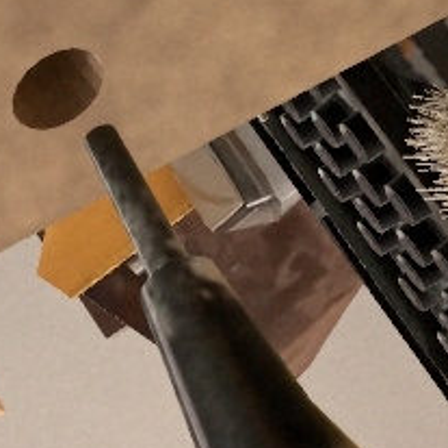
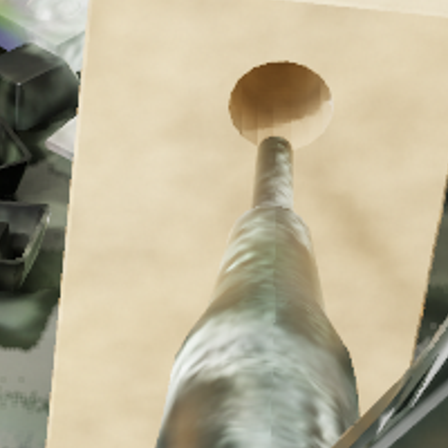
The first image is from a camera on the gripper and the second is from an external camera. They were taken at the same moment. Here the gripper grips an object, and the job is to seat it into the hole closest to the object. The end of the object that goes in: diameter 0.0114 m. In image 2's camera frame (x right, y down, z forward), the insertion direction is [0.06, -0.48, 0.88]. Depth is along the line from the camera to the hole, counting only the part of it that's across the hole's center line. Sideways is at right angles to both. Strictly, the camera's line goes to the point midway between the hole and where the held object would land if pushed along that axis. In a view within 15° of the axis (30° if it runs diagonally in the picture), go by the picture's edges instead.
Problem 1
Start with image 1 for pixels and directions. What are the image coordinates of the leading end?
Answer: (100, 137)
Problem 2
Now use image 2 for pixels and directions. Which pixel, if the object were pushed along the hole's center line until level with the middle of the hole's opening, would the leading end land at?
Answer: (274, 112)
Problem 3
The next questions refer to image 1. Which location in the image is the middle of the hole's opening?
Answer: (58, 89)
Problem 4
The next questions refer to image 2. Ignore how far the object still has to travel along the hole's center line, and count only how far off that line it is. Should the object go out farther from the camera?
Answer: No
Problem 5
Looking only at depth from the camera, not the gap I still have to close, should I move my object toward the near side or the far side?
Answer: Toward the near side.
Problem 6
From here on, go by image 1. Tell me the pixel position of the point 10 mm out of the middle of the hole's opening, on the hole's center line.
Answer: (95, 139)
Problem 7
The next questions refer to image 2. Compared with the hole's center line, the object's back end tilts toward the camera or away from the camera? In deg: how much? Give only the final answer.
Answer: Toward, 7°
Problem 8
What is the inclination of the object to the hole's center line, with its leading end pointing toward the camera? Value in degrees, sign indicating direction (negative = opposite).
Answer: -7
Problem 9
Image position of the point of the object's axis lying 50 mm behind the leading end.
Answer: (264, 370)
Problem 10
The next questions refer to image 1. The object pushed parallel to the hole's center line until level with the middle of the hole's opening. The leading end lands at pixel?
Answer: (65, 90)
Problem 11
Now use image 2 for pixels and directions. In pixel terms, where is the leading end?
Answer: (275, 152)
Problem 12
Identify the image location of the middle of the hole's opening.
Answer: (280, 106)
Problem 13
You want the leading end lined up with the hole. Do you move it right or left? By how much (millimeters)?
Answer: Right, 1 mm
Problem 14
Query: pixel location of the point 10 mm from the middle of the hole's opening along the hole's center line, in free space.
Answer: (282, 149)
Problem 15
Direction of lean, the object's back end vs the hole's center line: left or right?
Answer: Left
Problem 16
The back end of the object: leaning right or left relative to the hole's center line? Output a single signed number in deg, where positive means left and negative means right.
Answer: 2
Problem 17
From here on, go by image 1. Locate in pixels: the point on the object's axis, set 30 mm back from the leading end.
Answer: (204, 332)
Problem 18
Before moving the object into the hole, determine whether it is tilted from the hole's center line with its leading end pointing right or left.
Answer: Right
